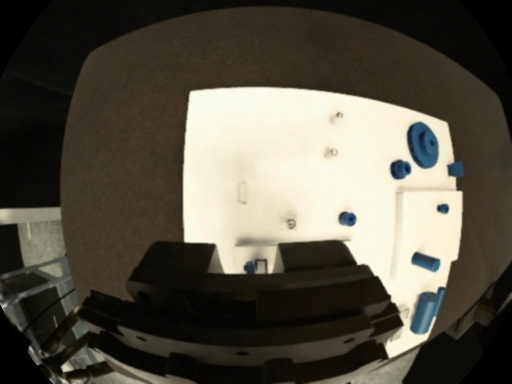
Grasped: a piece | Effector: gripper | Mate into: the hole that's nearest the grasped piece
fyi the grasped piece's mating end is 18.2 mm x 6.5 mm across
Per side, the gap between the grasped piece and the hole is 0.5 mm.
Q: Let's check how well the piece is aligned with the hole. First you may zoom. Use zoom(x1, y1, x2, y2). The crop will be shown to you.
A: zoom(200, 230, 300, 330)
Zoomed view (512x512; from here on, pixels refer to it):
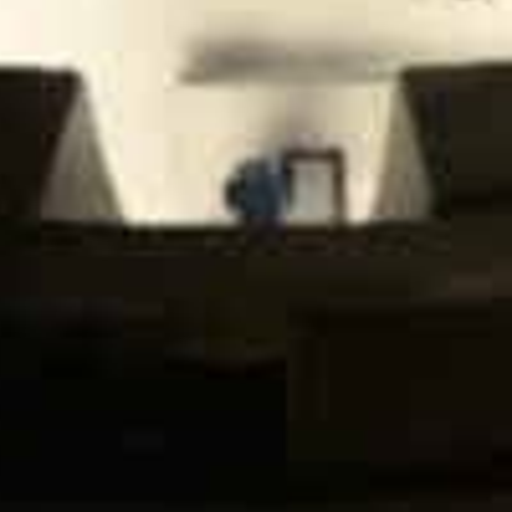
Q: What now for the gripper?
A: Swing the piece's rear end 4 degrees toward the viewer, pivoting on its leading end. Turn it 9 degrees clockwise, as seen from its rear end. Shift the piece 9.3 mm to the right and 2.5 mm away from the viewer. Then push it straight in.
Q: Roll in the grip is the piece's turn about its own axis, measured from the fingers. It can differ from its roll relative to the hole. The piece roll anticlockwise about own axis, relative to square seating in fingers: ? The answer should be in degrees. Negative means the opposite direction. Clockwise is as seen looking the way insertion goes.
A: 9
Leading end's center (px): [261, 205]
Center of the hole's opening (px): [313, 208]
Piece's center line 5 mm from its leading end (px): [261, 217]
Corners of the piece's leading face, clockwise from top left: [234, 163], [270, 157], [288, 246], [252, 251]
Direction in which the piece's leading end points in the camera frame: [-0.03, -0.03, 1.00]
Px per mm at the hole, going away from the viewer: 5.0
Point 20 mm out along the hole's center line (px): [318, 252]
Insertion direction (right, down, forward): [-0.01, 0.03, 1.00]
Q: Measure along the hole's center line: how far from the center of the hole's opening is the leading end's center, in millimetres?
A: Hard to tell at this size: about 0 to 12 mm. A closer look would settle it.
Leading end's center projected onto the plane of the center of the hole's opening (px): [262, 198]
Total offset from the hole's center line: 9.6 mm
